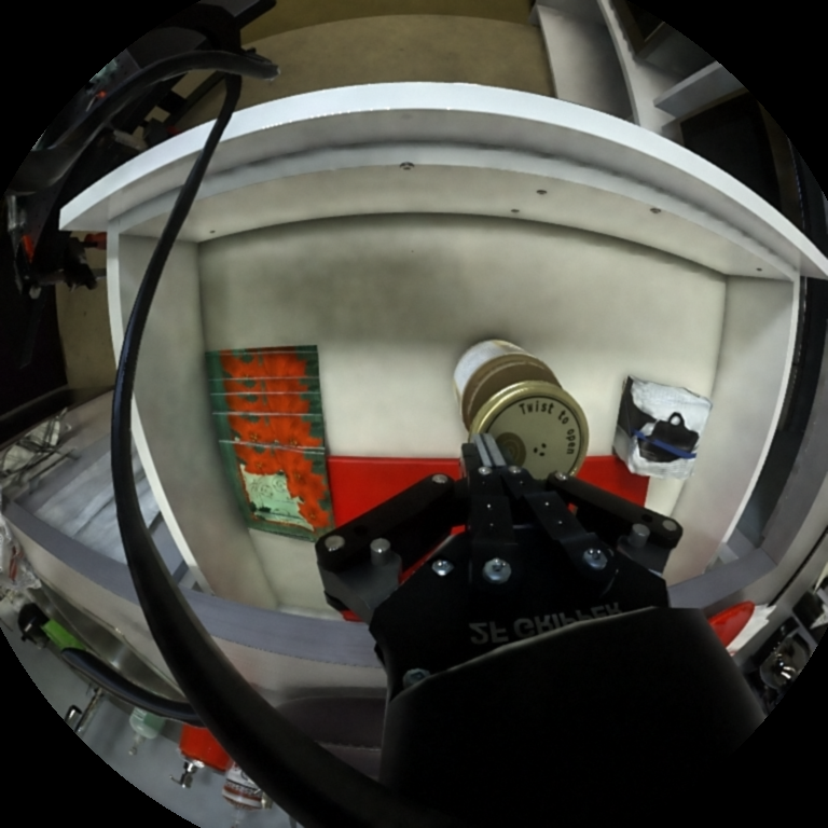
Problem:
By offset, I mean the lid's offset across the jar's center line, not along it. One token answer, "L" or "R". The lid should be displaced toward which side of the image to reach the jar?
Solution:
R
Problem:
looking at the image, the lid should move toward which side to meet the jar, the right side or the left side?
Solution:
the right side
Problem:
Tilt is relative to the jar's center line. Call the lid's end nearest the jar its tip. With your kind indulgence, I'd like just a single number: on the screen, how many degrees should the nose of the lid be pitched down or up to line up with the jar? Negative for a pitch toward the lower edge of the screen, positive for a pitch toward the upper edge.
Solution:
+5.4°
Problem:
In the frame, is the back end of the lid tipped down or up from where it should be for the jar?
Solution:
up
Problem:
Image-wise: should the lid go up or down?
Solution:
Up
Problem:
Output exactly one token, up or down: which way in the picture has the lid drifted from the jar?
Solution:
down
